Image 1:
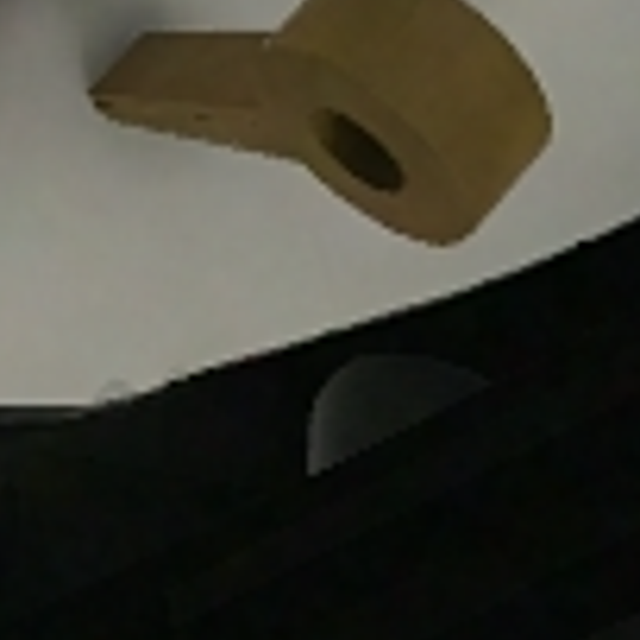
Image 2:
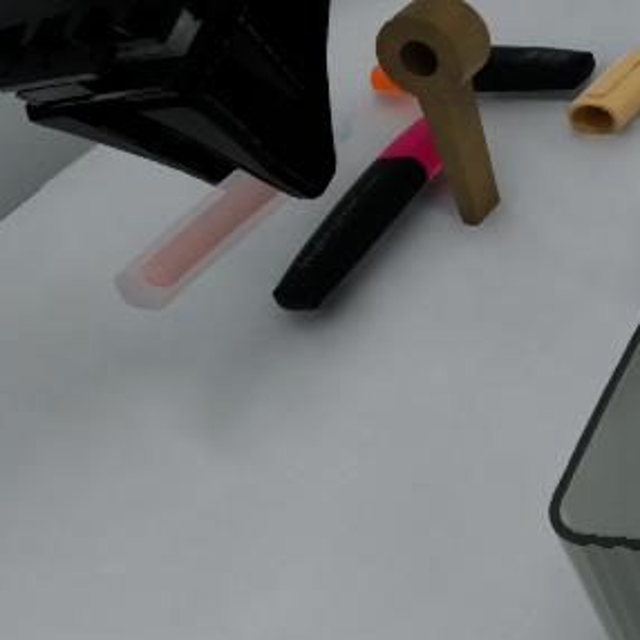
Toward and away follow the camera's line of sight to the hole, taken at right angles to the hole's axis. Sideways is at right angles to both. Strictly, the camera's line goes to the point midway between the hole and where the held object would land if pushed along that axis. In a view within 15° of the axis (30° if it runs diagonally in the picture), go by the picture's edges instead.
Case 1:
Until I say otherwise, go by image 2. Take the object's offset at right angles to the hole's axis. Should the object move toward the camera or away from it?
away
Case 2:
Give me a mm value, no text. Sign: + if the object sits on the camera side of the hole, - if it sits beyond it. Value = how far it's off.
3
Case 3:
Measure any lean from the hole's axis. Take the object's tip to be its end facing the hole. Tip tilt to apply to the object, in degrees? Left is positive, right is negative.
+7°
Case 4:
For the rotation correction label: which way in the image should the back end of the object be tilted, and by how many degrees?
Right, 7°
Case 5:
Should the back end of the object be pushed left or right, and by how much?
Right, 7°
